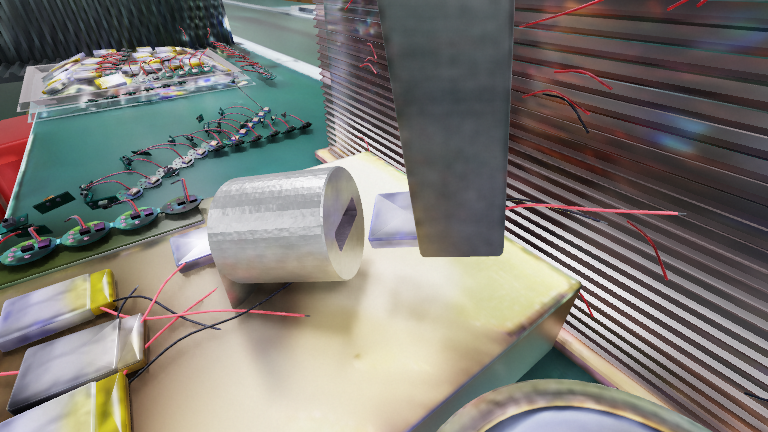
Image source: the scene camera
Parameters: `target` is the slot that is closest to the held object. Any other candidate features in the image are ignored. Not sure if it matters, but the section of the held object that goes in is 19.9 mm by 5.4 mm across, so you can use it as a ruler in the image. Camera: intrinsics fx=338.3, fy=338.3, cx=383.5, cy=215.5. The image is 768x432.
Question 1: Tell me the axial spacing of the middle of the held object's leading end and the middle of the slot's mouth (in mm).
8.2 mm
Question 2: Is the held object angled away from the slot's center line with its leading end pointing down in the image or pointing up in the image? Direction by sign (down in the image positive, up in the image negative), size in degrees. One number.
0
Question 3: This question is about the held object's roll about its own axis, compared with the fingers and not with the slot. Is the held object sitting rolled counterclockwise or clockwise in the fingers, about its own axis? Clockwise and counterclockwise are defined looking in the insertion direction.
Counterclockwise
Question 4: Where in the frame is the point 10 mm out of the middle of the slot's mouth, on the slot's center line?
(376,220)
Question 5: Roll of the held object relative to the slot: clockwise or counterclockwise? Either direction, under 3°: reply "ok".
Counterclockwise
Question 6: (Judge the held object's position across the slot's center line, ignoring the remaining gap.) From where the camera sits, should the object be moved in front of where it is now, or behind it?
in front
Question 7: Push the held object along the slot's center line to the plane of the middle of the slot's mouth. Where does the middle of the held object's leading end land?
(349,221)
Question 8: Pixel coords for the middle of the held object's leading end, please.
(373,220)
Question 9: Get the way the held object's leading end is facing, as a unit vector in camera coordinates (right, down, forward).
[-0.96, 0.06, 0.26]
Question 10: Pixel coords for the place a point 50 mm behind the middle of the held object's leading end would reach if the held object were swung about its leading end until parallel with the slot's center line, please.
(539,208)
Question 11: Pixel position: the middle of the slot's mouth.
(346,222)
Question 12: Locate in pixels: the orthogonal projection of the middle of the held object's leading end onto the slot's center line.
(371,221)
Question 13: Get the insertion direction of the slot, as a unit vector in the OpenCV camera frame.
[-0.96, 0.07, 0.25]
